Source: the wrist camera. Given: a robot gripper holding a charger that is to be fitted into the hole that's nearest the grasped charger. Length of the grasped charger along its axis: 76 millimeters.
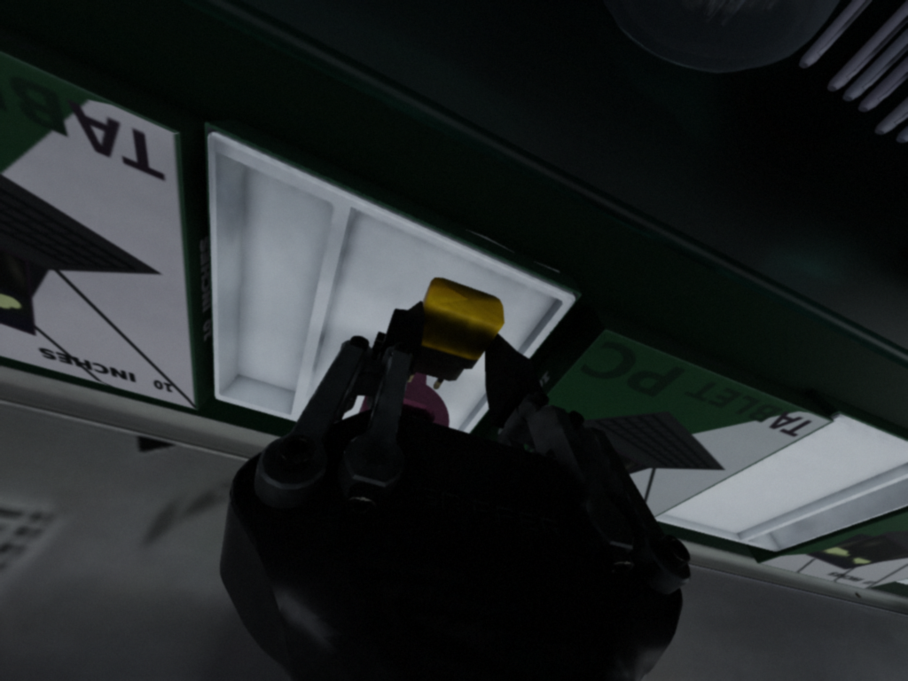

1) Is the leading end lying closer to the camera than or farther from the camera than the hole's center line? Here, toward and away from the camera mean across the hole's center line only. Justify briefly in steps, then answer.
Leading end at (421, 384), hole at (408, 410)
Gap along the axis ≈ 30.5 mm
Pushed straight in, it lands at (406, 412)
Its miss has a component of 3.4 px closer to the camera
Scale that way ≈ 1.15 px/mm
Offset = 3.4 / 1.15 = 3.0 mm
Answer: closer
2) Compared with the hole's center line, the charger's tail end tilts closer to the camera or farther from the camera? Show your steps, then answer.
If it were straight, the charger would be seen about 45° from end-on
It's seen about 37° from end-on
Its tail end leans 45 - 37 = 8° closer to the camera, so its leading end points farther from the camera
Answer: closer
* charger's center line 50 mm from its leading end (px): (449, 334)
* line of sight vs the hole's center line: 40 degrees
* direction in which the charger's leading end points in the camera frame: [-0.36, 0.62, 0.69]
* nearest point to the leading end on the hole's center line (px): (423, 381)
